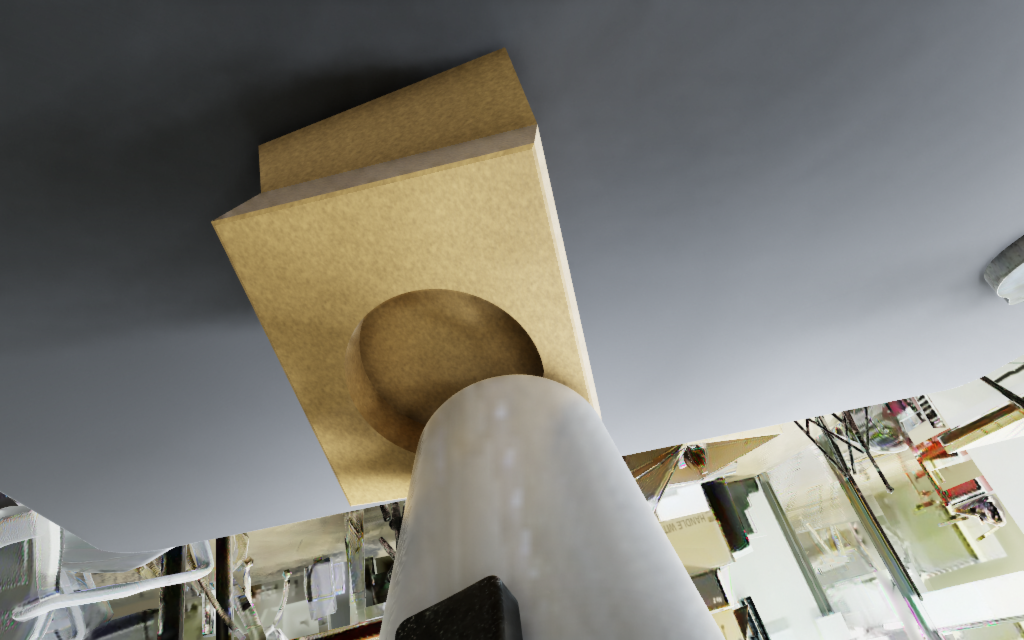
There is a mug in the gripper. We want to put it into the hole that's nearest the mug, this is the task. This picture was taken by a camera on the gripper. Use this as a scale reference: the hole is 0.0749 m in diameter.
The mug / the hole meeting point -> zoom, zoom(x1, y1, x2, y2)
zoom(310, 50, 900, 640)
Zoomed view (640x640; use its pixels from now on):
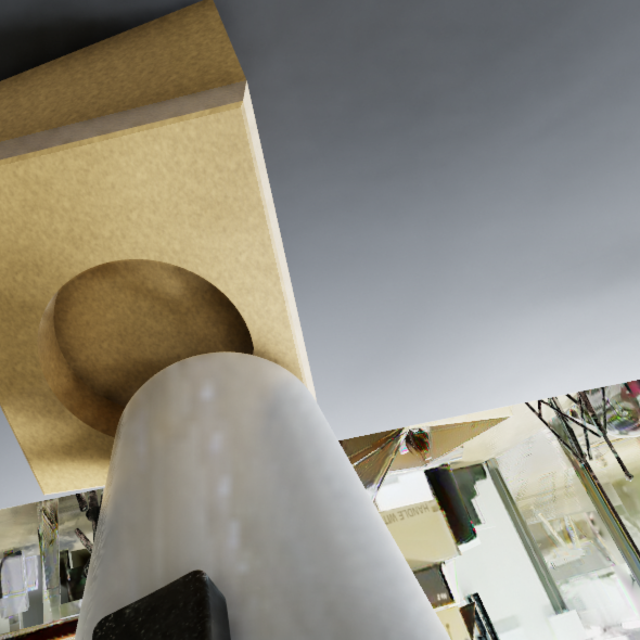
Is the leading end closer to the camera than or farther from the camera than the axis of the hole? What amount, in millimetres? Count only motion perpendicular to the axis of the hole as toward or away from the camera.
22.0 mm farther
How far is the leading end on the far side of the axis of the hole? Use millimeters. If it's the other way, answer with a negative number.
+22.0
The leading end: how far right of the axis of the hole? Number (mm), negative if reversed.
+30.7
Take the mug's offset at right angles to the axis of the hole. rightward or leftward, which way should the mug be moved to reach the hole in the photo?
leftward
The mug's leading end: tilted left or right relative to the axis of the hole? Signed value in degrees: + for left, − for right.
+8
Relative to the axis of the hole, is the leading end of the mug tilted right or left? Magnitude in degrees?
8° left
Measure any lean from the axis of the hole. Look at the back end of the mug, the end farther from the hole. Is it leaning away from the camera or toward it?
Toward it
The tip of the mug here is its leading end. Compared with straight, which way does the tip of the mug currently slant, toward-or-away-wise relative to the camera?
Away from the camera
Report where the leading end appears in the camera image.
[220, 442]
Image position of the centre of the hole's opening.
[145, 359]
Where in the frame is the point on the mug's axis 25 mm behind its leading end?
[227, 488]
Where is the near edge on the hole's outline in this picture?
[160, 261]
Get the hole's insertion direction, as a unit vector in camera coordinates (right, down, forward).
[0.06, -0.45, 0.89]
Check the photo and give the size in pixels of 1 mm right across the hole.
2.9
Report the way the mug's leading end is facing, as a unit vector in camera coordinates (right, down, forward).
[-0.09, -0.36, 0.93]
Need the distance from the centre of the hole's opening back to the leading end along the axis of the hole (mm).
9.1
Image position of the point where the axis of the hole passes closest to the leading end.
[140, 374]
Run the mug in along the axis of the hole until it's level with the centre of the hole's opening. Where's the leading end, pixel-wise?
[221, 425]
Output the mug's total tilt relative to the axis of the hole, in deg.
11
